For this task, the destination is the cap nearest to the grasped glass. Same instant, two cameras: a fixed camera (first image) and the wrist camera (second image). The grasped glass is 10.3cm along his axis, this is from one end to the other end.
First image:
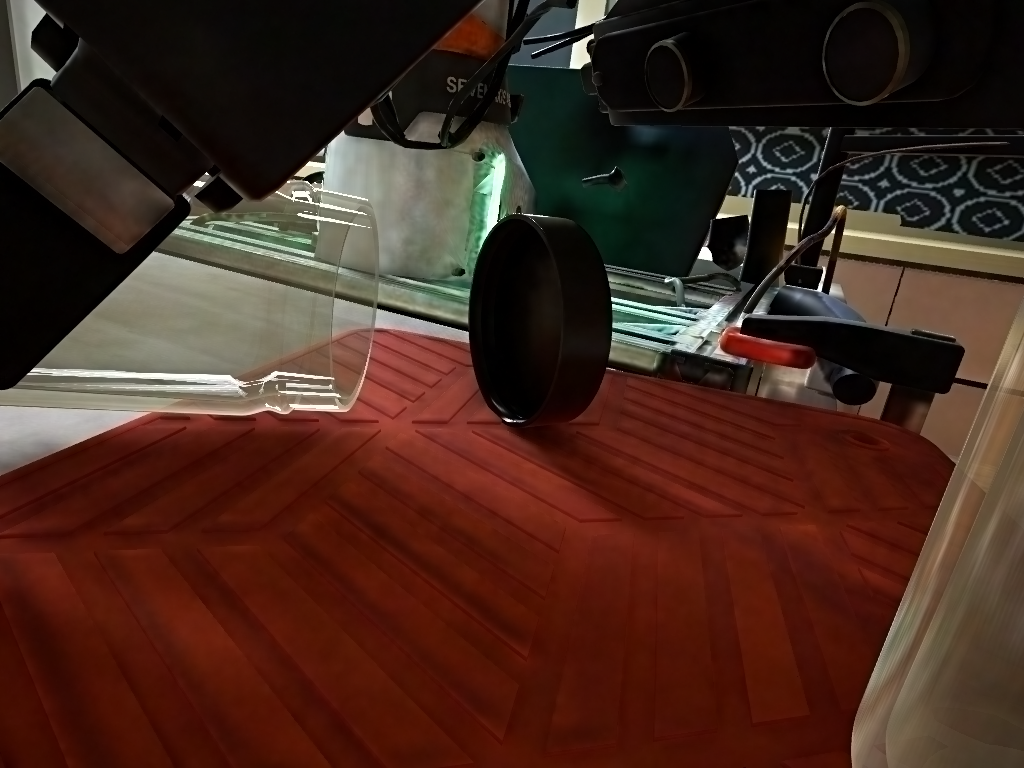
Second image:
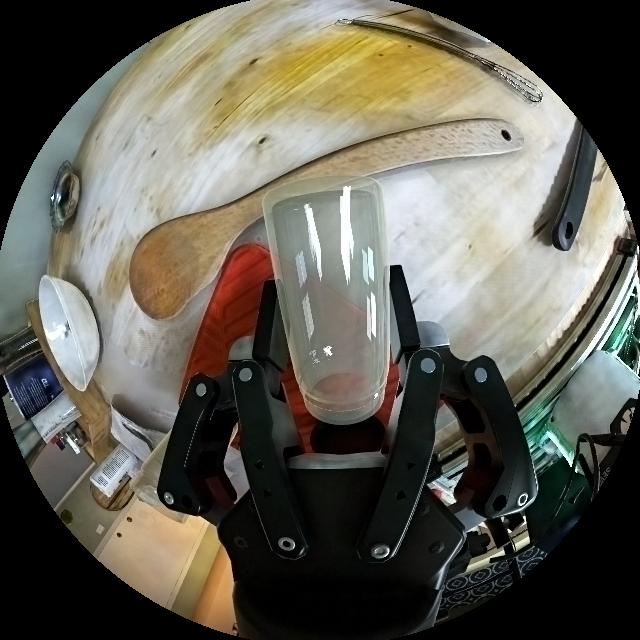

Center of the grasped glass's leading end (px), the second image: (344, 394)
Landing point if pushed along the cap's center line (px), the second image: (348, 438)
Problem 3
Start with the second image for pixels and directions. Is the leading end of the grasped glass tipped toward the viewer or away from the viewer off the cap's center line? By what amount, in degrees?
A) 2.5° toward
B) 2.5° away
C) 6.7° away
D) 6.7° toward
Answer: C
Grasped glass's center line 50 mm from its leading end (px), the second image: (336, 311)
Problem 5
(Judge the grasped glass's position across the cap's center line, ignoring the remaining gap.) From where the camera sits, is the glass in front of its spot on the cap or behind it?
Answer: in front
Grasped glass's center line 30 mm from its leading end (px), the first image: (190, 286)
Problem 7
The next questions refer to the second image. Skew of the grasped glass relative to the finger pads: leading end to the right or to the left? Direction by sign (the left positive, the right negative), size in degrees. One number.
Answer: 0.6
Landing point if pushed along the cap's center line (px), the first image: (509, 308)
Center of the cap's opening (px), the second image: (347, 434)
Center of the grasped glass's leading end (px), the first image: (351, 306)
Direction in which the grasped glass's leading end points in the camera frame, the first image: [0.89, 0.07, 0.46]
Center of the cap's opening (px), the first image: (508, 322)
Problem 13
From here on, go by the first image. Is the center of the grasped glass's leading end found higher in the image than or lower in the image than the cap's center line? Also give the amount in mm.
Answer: Higher, 3.5 mm
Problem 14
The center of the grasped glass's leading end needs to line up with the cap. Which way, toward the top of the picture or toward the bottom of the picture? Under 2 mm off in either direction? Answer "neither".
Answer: Down
